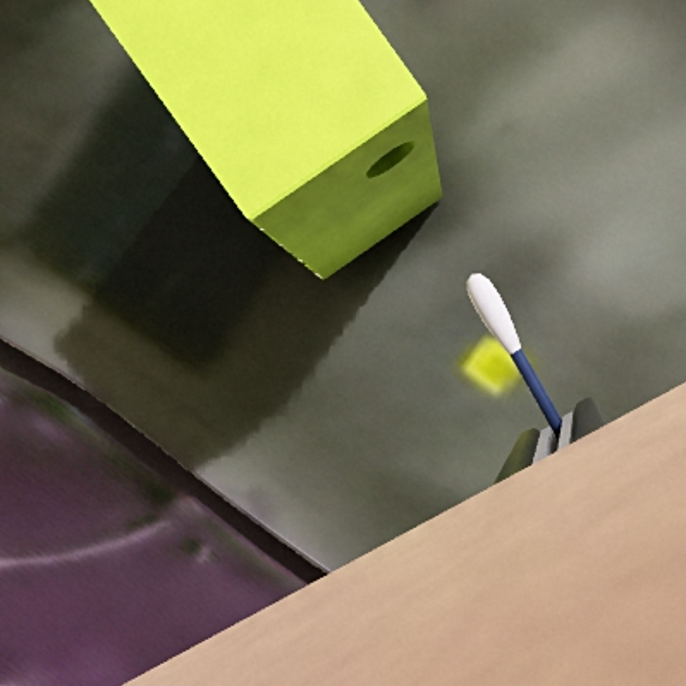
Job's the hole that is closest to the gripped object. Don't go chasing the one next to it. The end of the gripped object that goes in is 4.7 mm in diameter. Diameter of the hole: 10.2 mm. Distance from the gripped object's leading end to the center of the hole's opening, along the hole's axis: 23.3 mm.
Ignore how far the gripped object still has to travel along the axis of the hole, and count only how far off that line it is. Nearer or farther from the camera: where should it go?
nearer
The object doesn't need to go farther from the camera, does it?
No, it doesn't.
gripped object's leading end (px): [471, 274]
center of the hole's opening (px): [390, 159]
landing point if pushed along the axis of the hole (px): [391, 163]
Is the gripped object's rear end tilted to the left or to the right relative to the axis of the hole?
left
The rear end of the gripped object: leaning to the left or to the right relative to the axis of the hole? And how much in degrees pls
6.2 deg left
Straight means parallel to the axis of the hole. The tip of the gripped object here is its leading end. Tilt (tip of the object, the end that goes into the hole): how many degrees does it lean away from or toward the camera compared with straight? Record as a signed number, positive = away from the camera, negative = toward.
-5.7°
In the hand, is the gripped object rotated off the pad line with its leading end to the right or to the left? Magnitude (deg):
0.0 deg
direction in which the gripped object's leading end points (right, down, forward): [-0.49, -0.87, -0.11]
